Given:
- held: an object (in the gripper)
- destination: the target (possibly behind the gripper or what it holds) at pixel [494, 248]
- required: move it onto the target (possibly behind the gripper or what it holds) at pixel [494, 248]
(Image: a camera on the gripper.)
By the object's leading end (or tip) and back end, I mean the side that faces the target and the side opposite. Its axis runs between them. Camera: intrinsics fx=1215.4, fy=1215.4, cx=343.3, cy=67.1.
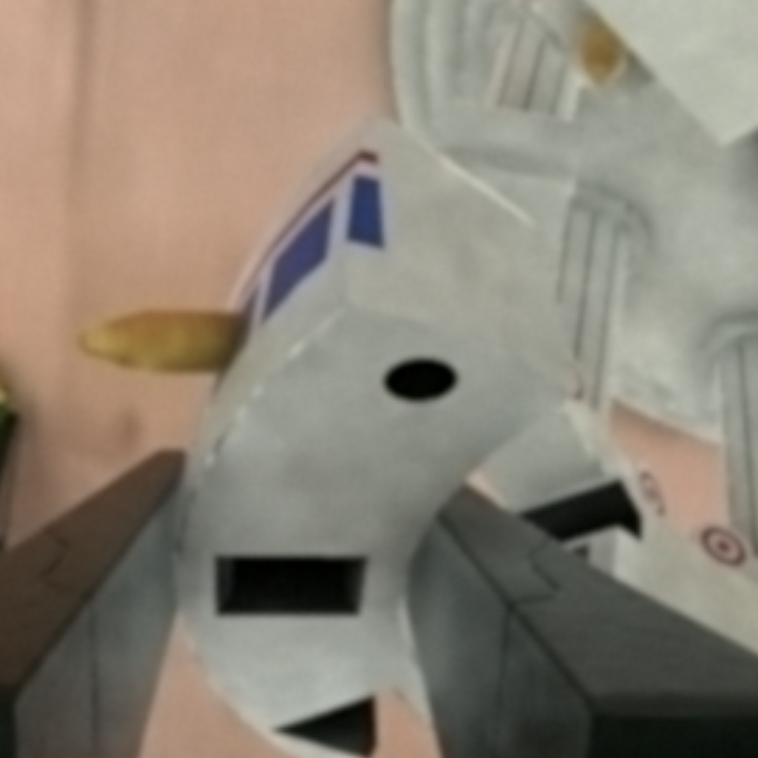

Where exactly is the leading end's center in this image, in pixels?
(349,402)
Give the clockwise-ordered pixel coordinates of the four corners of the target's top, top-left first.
(438,154), (575,179), (547,339), (419,312)
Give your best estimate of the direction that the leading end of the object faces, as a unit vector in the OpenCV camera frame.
[-0.03, -0.64, 0.77]
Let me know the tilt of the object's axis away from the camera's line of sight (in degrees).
55
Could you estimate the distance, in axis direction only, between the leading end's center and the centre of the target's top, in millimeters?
43.7
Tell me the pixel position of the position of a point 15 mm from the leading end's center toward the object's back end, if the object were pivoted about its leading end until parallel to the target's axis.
(321,477)
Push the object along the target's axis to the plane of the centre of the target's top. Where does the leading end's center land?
(410,238)
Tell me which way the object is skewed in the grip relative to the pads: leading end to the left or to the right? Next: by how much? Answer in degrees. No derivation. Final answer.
1° left
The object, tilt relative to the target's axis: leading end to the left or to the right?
Left
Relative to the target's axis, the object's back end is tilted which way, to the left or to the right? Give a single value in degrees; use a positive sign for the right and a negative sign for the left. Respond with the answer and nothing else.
18
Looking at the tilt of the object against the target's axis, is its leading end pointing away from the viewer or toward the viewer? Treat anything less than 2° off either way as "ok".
Toward
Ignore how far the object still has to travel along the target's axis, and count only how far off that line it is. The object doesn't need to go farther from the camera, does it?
No, it doesn't.
